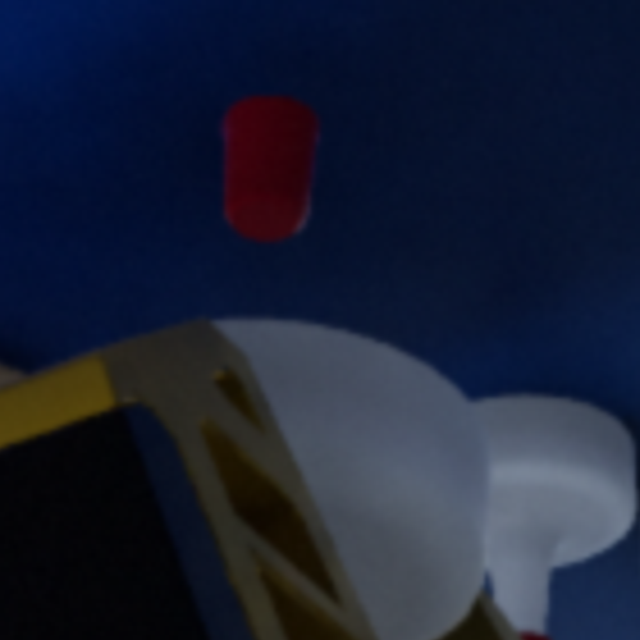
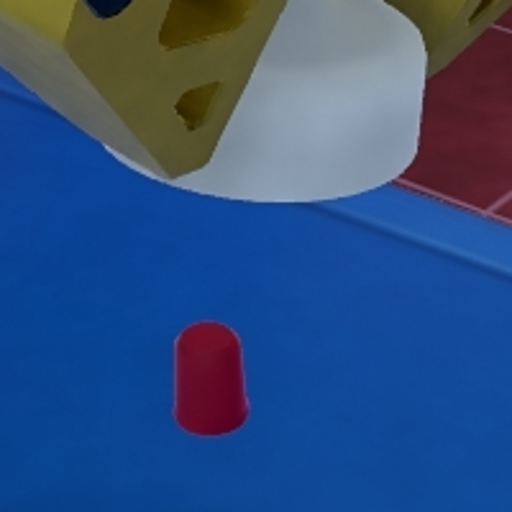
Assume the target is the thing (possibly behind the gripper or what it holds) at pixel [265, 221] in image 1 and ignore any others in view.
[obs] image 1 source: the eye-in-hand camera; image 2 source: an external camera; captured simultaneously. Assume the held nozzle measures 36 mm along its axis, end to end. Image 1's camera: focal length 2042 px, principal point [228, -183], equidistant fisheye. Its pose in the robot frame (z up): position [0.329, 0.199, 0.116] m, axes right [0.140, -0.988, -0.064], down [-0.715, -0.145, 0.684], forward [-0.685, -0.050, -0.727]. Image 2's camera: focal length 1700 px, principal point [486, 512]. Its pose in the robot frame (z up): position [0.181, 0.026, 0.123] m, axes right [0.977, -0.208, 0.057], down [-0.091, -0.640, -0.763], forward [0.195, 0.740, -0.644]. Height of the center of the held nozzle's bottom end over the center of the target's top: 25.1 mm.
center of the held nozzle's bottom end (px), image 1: [275, 449]
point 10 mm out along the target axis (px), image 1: [258, 321]
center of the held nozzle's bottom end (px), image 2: [257, 130]
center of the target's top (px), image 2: [206, 336]
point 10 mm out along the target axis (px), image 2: [202, 258]
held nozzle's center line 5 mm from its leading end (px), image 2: [259, 83]
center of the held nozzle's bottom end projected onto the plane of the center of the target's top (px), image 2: [264, 338]
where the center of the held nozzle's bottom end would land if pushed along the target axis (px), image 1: [291, 181]
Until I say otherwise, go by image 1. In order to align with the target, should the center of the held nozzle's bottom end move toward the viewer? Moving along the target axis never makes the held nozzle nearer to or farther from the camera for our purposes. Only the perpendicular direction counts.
no
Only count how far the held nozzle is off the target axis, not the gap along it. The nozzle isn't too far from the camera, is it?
No, it isn't.
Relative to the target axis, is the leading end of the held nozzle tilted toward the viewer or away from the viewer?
away
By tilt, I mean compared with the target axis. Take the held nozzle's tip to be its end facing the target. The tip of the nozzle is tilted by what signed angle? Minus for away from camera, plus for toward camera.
-5°
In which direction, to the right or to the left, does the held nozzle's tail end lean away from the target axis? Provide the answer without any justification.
left
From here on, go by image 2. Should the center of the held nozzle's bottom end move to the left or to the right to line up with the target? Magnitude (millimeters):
left, 6.2 mm
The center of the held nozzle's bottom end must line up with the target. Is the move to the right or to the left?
left
